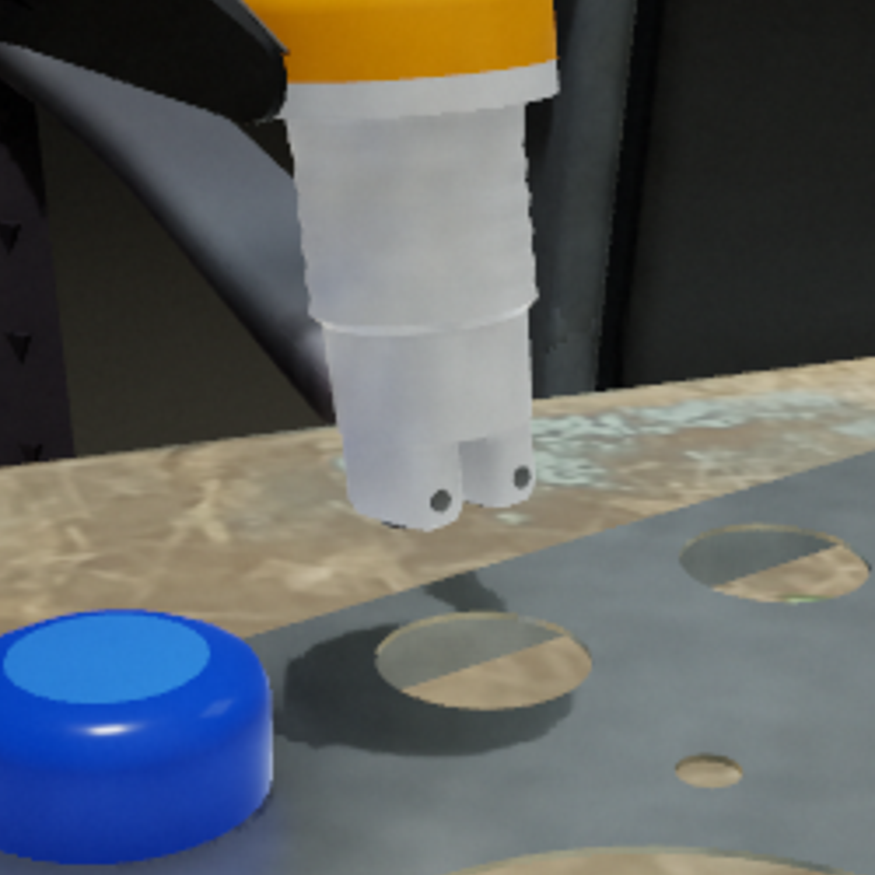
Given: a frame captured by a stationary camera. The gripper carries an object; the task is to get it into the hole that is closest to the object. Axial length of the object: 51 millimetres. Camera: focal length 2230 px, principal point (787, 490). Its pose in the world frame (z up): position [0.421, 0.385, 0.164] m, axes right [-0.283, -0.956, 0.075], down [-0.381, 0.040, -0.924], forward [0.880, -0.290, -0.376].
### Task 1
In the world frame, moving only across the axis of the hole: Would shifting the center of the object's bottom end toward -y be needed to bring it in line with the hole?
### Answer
Yes

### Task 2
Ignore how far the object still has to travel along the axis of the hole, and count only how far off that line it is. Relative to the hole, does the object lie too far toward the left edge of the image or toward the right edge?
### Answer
It lies too far toward the left edge.

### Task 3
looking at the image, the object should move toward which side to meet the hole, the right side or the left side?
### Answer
the right side

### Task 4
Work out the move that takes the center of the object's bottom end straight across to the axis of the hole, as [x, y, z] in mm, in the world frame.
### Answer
[9.5, -5.7, 0.0]

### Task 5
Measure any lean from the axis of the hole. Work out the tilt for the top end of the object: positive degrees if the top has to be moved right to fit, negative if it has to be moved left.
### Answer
+6°

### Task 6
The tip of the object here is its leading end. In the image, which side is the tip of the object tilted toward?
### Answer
Right

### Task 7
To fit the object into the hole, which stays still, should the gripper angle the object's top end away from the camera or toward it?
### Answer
Angle the top end 7 degrees toward the camera.

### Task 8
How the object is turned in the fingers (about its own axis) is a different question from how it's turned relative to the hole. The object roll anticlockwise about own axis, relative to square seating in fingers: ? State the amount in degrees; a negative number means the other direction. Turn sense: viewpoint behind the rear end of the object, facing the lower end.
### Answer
-3

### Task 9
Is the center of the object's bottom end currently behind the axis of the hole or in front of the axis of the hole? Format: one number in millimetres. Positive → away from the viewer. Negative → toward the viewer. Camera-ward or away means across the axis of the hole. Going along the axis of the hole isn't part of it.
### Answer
-10.4

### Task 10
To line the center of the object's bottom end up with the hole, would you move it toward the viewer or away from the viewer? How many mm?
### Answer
Away, 10.4 mm

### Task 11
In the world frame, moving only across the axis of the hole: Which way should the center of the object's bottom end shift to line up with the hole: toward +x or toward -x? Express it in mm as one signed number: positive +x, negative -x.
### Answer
+9.5

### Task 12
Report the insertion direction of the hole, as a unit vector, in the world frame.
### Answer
[0.00, 0.00, -1.00]

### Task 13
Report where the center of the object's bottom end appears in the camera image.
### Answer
(444, 512)

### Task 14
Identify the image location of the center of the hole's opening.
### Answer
(484, 658)

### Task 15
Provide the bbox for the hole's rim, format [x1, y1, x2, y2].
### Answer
[374, 611, 591, 708]

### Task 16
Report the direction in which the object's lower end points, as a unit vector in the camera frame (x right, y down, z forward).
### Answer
[0.05, 0.96, 0.28]

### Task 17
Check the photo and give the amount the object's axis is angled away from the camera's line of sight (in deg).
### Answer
74°

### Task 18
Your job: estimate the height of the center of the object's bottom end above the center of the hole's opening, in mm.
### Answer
20.2 mm

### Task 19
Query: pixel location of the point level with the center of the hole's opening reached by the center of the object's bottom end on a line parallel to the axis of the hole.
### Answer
(441, 706)

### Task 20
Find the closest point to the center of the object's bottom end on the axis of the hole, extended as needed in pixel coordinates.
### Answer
(489, 471)

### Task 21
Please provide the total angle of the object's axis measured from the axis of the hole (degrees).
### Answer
9°
